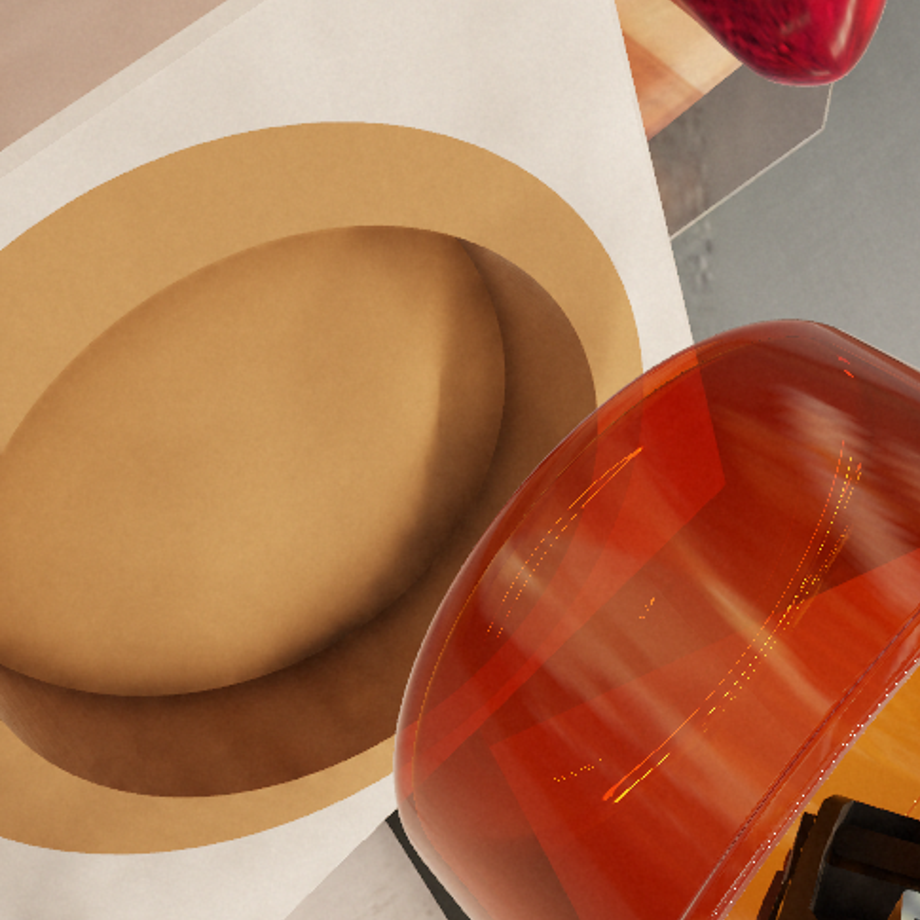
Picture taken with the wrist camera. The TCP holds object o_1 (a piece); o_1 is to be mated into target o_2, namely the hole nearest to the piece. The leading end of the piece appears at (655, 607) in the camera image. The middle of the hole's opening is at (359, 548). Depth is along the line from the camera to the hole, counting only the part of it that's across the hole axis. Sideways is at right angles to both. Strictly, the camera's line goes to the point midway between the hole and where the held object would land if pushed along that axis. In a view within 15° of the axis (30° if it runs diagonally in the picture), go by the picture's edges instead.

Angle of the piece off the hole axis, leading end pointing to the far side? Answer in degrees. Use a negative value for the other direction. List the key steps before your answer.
Leading end at (655, 607)
30 mm back along its center line: (840, 755)
If it were straight, that would be at (839, 757)
The difference has a component of 0.4 px to the far side
At about 1.95 px/mm, that's 0.4 / 1.95 = 0.2 mm
Its tail end leans asin(0.2 / 30) = 0° that way
Answer: 0

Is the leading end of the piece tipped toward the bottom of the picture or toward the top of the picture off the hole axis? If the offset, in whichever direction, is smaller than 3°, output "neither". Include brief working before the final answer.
Leading end at (655, 607)
30 mm back along its center line: (840, 755)
If it were straight, that would be at (839, 757)
The difference has a component of 2.0 px toward the top of the picture
At about 8.76 px/mm, that's 2.0 / 8.76 = 0.2 mm
Its tail end leans asin(0.2 / 30) = 0° that way
Answer: neither

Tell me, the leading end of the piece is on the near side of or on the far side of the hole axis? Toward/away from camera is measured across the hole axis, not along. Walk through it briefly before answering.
Leading end at (655, 607), hole at (359, 548)
Gap along the axis ≈ 33.2 mm
Pushed straight in, it lands at (490, 473)
Its miss has a component of 43.6 px to the far side
Scale that way ≈ 5.16 px/mm
Offset = 43.6 / 5.16 = 8.4 mm
Answer: Far side
